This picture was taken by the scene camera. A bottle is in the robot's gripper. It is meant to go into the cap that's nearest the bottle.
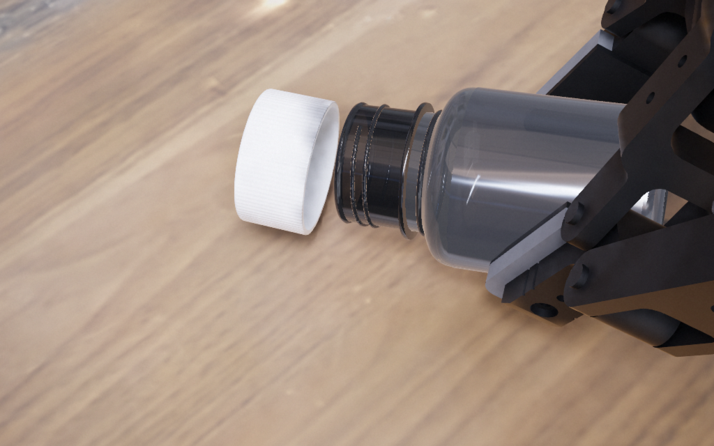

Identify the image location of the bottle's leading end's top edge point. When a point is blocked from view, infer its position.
[360, 102]
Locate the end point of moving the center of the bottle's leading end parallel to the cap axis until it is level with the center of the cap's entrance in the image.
[323, 156]
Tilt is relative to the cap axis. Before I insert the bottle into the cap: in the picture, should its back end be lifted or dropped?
Dropped
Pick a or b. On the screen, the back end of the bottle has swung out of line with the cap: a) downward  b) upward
b
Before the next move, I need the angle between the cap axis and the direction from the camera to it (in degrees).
79 deg
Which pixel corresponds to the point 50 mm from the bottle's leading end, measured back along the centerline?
[540, 187]
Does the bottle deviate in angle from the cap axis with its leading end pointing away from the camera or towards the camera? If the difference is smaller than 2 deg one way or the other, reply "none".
Away
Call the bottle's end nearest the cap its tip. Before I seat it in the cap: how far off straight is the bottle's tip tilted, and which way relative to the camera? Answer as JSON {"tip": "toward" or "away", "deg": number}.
{"tip": "away", "deg": 7}
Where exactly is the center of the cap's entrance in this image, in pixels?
[321, 168]
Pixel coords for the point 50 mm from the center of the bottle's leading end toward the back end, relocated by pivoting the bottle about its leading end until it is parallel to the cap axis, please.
[537, 201]
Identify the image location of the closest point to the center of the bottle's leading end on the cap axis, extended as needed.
[349, 174]
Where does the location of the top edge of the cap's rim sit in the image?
[334, 106]
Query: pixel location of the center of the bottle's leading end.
[351, 162]
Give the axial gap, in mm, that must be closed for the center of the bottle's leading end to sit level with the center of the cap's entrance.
8 mm
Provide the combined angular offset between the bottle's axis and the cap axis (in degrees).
8 deg
